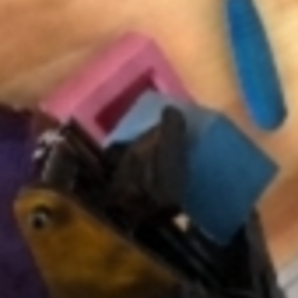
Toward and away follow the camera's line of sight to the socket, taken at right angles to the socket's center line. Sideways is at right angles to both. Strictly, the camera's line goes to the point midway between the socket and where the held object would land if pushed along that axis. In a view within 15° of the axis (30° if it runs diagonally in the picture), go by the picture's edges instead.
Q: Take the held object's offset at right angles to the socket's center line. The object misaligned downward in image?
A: Yes
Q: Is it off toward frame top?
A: No
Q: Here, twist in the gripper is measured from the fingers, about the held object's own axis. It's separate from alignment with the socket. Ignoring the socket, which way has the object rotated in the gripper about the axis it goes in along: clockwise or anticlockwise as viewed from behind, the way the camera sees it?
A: anticlockwise
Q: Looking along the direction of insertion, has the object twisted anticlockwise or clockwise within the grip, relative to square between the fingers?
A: anticlockwise
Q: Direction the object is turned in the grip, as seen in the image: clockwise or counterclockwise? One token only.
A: counterclockwise
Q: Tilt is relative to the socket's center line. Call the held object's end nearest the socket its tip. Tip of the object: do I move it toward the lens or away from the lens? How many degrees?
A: Toward the lens, 7°
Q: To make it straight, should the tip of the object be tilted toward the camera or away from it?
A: The tip should be tilted 7° toward the camera.
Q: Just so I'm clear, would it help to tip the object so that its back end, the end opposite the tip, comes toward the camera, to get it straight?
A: No
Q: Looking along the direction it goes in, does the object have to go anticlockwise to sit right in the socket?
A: No
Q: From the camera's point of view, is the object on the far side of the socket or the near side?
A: The near side
